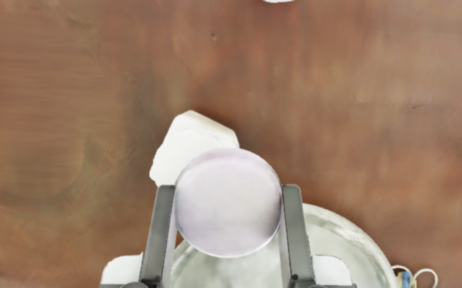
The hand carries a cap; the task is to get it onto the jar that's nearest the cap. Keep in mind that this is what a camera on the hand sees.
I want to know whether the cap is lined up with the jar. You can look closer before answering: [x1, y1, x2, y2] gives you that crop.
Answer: [100, 8, 380, 288]
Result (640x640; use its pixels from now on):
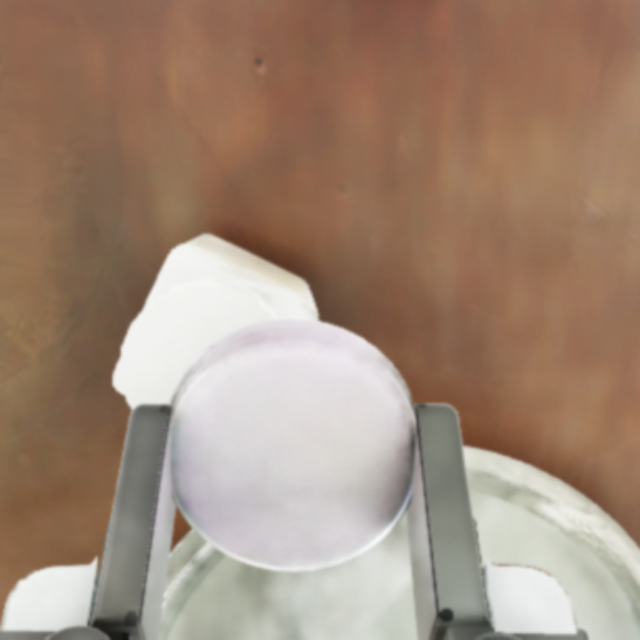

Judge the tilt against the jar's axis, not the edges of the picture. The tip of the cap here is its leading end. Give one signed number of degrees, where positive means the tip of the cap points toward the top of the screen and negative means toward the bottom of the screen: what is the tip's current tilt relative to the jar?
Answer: 8.4

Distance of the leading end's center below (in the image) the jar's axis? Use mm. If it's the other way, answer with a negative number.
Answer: 4.0

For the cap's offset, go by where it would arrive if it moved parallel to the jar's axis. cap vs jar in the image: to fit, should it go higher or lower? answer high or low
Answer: high

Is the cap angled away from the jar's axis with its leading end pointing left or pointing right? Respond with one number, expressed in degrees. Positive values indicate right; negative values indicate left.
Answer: 0.1

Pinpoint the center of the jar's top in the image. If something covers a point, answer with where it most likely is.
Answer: (205, 368)

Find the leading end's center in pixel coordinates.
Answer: (292, 436)

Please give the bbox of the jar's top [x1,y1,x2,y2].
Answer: [119, 284, 290, 450]

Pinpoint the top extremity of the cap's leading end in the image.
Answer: (292, 315)
